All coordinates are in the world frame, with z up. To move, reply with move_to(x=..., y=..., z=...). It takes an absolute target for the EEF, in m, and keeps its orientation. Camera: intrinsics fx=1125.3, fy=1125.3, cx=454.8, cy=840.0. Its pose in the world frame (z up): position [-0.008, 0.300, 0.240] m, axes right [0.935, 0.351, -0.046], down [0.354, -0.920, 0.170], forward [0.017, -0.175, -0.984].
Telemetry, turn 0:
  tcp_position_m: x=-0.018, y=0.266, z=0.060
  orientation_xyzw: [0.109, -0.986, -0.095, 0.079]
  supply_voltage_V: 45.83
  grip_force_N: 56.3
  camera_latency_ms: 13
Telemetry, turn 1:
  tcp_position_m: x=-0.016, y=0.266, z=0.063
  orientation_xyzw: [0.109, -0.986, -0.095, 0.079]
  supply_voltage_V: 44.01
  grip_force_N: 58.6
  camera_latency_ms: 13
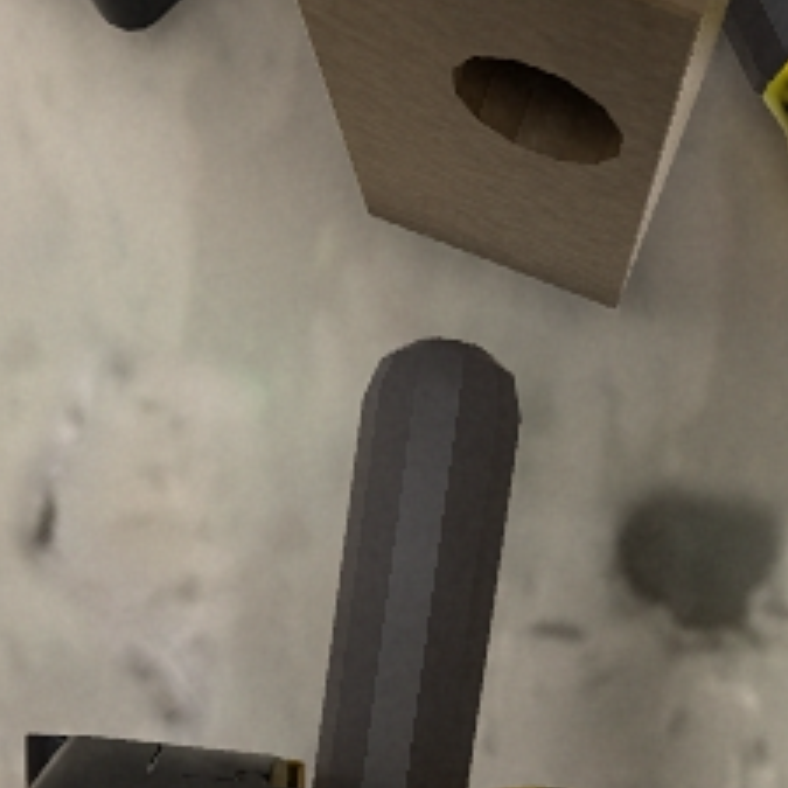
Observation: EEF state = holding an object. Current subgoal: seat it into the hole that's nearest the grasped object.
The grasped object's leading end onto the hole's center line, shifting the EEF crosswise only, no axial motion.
move_to(x=-0.015, y=0.266, z=0.067)

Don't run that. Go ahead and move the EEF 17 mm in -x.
move_to(x=-0.033, y=0.266, z=0.063)

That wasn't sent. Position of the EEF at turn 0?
x=-0.018, y=0.266, z=0.060
